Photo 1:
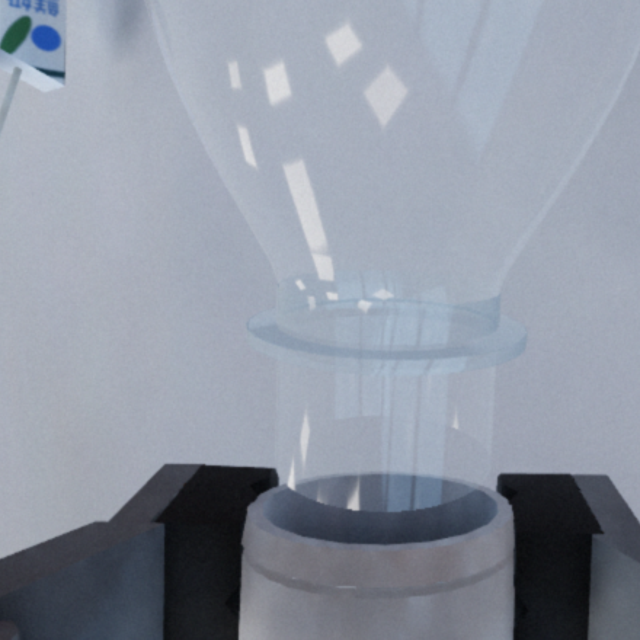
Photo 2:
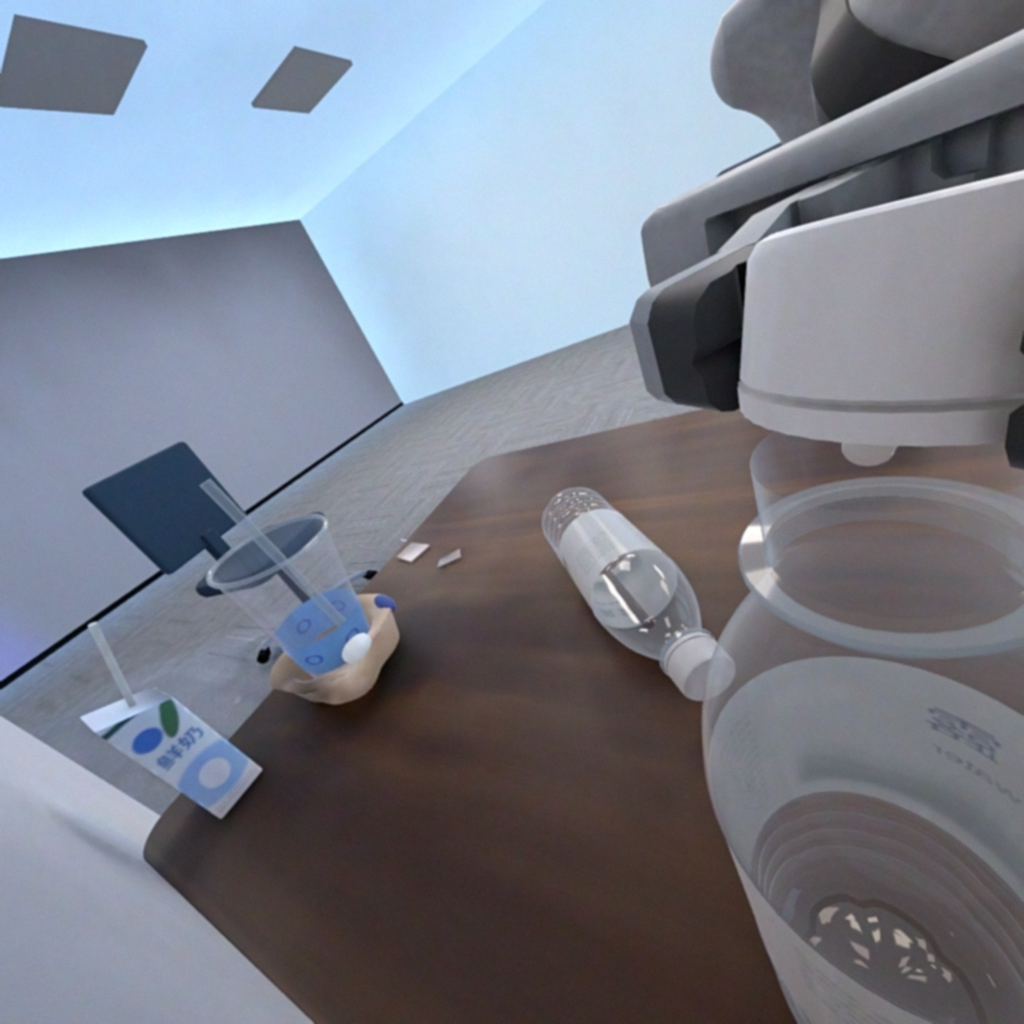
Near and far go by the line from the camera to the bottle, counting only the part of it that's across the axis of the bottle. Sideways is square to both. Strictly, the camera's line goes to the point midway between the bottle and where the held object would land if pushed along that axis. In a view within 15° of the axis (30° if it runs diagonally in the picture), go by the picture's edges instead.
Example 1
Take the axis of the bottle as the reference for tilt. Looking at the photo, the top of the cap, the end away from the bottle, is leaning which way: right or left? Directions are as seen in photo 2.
right
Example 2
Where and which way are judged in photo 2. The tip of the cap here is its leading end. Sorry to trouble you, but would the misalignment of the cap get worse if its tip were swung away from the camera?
No
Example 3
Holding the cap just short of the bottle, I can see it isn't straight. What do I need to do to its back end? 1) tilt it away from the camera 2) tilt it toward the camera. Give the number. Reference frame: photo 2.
2
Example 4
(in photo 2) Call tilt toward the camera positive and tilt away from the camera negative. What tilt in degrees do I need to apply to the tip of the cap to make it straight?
-10°
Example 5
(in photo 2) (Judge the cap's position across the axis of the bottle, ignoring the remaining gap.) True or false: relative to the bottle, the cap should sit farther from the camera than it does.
False
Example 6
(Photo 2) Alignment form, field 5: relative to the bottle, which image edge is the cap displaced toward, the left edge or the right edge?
Right edge
